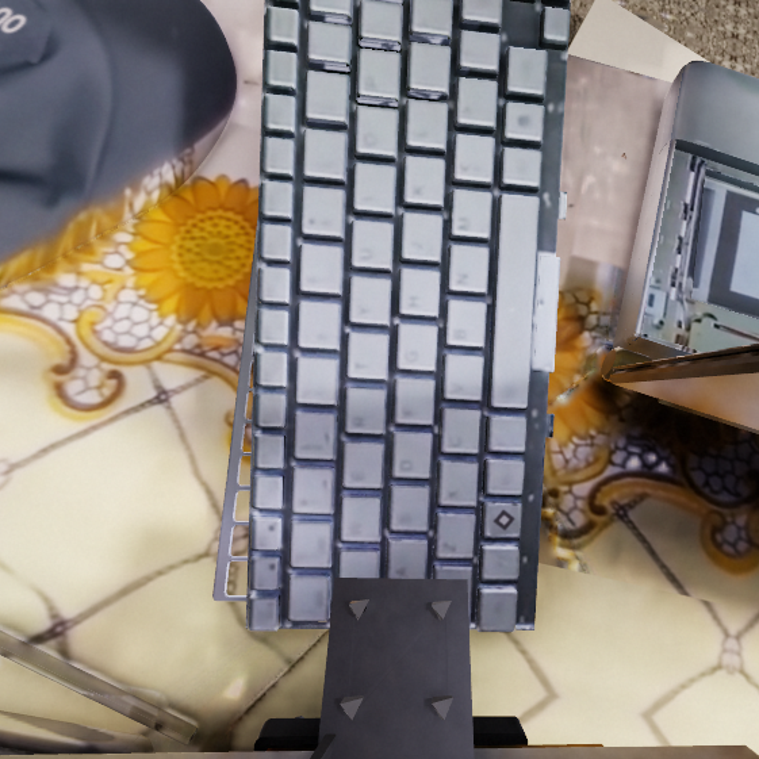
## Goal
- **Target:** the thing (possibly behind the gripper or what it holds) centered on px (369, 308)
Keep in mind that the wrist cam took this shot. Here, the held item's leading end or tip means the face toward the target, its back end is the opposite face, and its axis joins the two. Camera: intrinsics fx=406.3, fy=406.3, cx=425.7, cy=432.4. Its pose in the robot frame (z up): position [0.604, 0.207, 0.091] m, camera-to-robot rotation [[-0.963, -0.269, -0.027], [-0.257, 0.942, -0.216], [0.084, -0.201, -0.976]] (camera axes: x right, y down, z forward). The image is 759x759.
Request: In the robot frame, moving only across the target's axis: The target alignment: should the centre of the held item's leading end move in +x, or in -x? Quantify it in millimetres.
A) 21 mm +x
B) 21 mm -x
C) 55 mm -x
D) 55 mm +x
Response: A
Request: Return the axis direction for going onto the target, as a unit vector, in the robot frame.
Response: [0.00, 0.00, -1.00]
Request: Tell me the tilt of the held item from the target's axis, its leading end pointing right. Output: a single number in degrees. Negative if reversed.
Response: 1
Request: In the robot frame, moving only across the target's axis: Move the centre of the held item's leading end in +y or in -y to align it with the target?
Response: -y
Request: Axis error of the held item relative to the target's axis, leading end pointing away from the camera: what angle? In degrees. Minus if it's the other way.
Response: 14
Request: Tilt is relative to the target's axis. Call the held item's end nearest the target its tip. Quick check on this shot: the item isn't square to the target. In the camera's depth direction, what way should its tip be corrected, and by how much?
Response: Toward the camera, 14°
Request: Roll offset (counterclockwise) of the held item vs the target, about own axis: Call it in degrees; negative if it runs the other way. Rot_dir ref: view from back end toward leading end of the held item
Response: 0
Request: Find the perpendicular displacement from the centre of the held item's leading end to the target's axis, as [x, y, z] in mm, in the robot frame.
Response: [21.0, -7.3, 0.0]
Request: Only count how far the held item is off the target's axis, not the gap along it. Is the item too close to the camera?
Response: Yes.
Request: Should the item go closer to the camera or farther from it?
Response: Farther
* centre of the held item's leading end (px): (413, 280)
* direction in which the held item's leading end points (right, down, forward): [-0.08, -0.04, 1.00]
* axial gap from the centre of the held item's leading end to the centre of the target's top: 45 mm
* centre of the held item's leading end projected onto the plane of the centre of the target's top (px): (408, 334)
